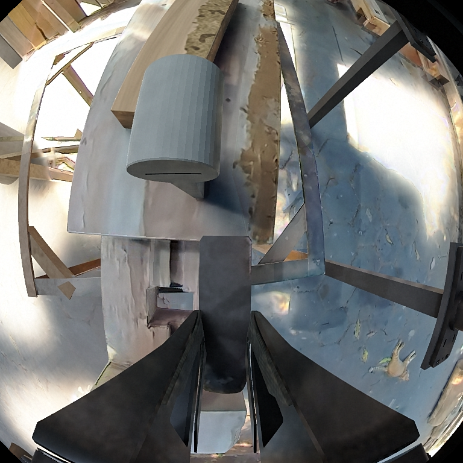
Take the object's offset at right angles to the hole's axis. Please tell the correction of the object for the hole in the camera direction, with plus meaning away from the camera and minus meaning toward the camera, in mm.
-4.8 mm
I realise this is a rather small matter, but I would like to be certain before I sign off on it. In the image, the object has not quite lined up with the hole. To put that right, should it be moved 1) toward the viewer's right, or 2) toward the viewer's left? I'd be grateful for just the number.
2
